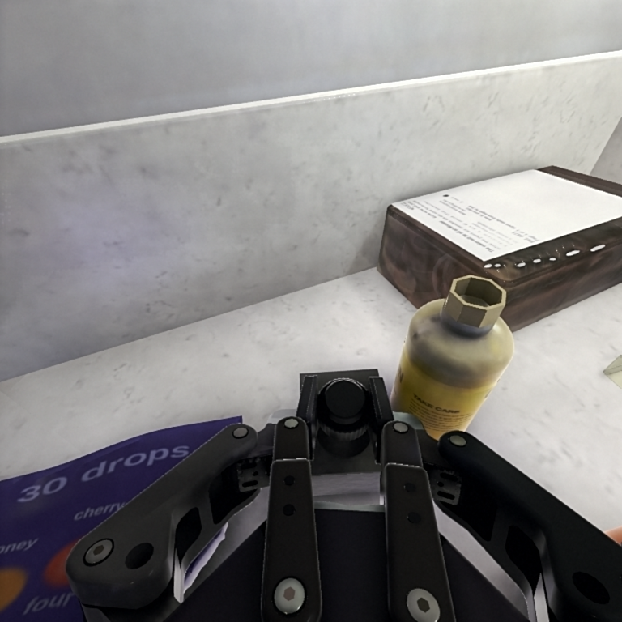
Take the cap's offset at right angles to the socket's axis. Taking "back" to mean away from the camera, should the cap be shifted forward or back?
forward

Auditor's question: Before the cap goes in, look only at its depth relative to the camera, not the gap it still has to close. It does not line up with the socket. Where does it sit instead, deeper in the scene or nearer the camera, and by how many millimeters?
Deeper in the scene, 2.0 mm

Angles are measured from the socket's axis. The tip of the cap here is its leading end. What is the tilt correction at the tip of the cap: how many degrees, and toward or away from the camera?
8° toward the camera

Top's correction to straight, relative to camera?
8° away from the camera.
